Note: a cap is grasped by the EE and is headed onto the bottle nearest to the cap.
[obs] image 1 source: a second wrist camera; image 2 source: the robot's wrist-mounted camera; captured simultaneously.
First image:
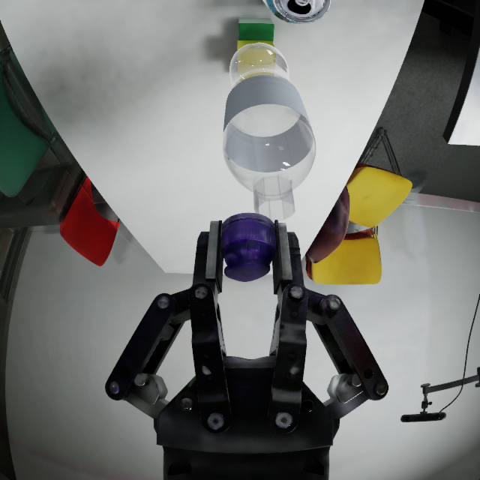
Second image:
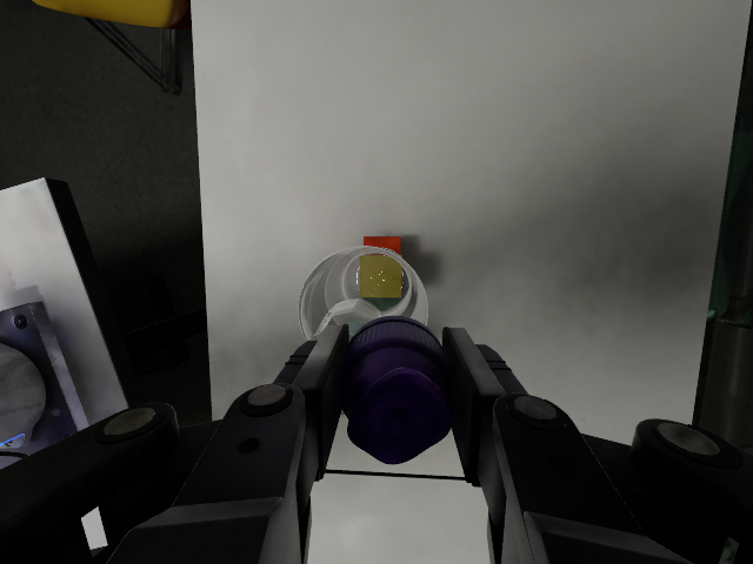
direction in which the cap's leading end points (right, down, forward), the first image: [0.01, -0.85, 0.53]
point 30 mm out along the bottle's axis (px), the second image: [331, 378]
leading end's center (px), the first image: [248, 229]
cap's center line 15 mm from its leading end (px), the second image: [395, 389]
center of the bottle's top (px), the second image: [348, 343]
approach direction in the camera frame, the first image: [0.01, -0.90, 0.44]
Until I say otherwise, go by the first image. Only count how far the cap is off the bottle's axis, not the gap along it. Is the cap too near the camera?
Yes
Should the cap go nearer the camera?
No
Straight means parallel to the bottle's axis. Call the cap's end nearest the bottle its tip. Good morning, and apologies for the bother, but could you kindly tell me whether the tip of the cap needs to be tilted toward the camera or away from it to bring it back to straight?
Toward
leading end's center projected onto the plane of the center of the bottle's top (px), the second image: [394, 348]
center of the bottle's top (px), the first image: [275, 211]
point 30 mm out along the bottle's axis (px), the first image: [278, 255]
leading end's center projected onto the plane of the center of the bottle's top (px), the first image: [247, 209]
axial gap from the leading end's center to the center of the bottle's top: 14.0 mm
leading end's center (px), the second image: [394, 363]
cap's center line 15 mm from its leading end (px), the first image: [248, 251]
